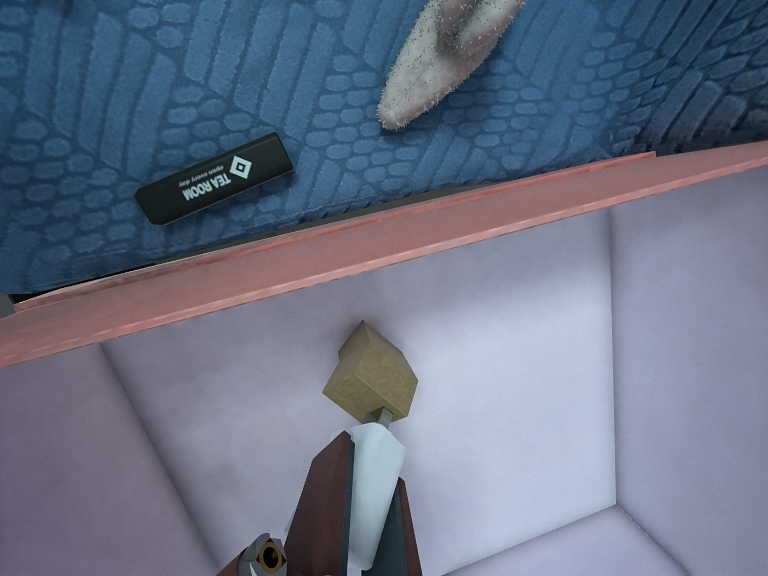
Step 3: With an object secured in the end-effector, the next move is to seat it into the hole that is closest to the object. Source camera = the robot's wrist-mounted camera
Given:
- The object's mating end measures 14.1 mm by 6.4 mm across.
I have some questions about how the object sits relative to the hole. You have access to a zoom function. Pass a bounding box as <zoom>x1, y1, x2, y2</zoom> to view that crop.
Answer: <zoom>280, 380, 410, 510</zoom>
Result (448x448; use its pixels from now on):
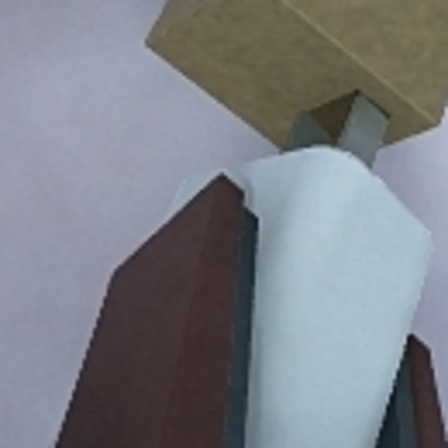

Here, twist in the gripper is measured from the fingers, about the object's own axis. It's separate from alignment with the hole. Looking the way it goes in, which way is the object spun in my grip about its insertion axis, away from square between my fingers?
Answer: Clockwise

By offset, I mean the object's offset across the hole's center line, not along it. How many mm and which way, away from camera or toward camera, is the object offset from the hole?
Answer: 1.9 mm toward the camera.

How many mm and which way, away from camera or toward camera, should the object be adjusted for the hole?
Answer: 1.9 mm away from the camera.

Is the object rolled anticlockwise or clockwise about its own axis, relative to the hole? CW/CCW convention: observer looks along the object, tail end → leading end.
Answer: Clockwise

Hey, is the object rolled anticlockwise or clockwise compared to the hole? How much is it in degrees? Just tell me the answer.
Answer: Clockwise, 9°

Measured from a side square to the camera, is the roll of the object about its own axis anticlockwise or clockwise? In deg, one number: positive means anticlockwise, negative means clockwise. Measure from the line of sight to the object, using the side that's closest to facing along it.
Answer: -36

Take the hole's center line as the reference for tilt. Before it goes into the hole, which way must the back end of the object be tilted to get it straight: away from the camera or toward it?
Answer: The back end must be tilted 3° away from the camera.
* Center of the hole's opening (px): (346, 115)
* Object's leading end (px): (343, 115)
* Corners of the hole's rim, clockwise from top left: (301, 114), (357, 89), (392, 116), (334, 140)
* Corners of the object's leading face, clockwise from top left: (298, 110), (363, 92), (389, 120), (323, 136)
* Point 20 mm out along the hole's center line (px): (299, 238)
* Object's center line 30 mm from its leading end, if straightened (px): (268, 312)
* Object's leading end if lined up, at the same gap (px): (343, 122)
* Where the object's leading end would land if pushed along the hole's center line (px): (345, 108)
